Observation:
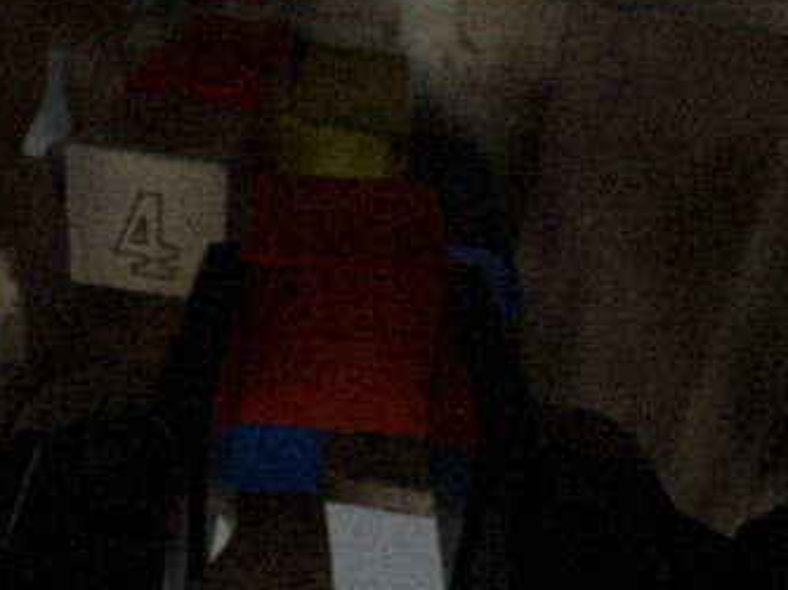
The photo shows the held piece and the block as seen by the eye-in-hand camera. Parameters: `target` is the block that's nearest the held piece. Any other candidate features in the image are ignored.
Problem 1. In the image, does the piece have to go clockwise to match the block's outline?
Yes.

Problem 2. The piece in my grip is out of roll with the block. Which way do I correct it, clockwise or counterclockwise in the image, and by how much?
Clockwise, by 3°.

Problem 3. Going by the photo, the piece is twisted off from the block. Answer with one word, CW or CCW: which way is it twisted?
CCW

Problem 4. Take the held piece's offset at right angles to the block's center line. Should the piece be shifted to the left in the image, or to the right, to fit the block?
It should be shifted to the left.

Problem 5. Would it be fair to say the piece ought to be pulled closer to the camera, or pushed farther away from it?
pushed

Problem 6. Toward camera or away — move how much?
5.9 mm away from the camera.

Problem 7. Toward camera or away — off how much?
5.9 mm toward the camera.

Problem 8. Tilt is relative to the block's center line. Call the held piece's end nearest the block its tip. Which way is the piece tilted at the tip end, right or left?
Left

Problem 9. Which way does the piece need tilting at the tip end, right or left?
Right

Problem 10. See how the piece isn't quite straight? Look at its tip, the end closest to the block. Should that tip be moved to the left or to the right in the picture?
Right
